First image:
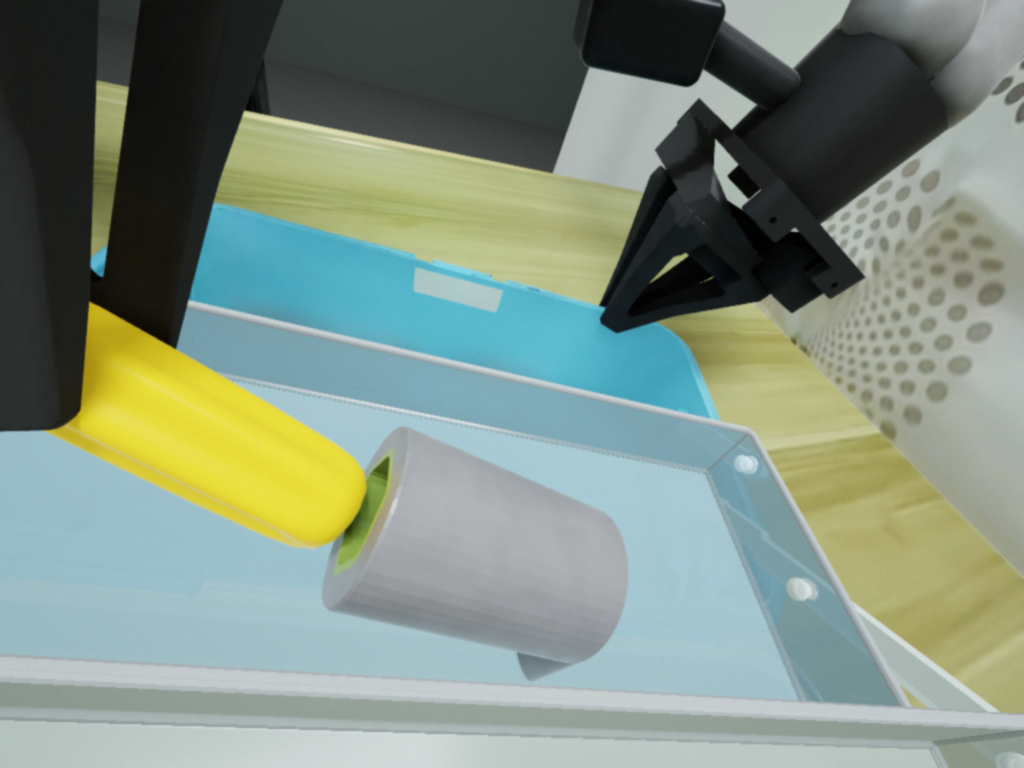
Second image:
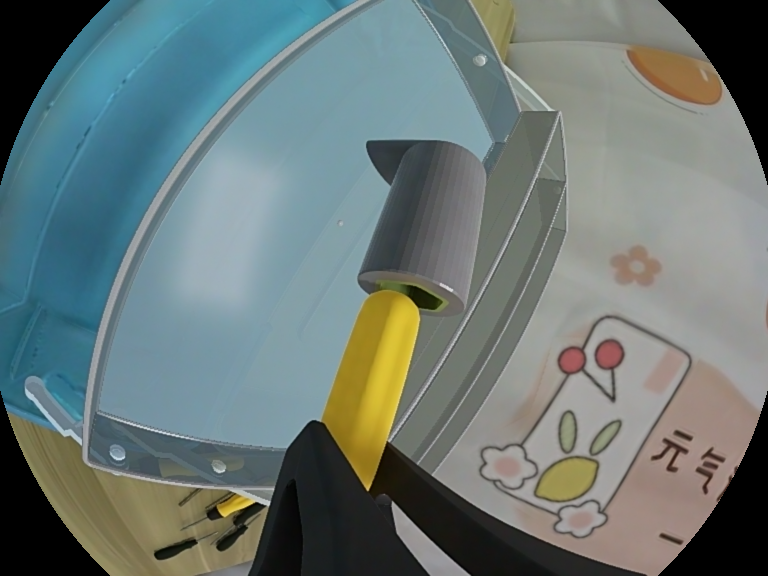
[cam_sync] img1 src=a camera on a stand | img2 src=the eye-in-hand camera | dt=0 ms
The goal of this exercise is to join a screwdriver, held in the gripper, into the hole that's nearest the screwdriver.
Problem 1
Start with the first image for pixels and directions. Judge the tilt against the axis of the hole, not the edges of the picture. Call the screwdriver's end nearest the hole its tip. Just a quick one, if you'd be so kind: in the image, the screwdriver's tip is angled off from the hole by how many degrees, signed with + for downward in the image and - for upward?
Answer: +9°
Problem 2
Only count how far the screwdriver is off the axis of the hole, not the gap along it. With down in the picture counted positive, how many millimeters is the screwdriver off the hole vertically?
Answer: 1.6 mm
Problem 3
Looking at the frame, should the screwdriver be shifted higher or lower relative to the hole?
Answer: Higher
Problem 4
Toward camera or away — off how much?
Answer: 4.3 mm away from the camera.
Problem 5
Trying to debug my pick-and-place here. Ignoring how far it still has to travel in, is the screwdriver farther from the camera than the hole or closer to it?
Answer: Farther
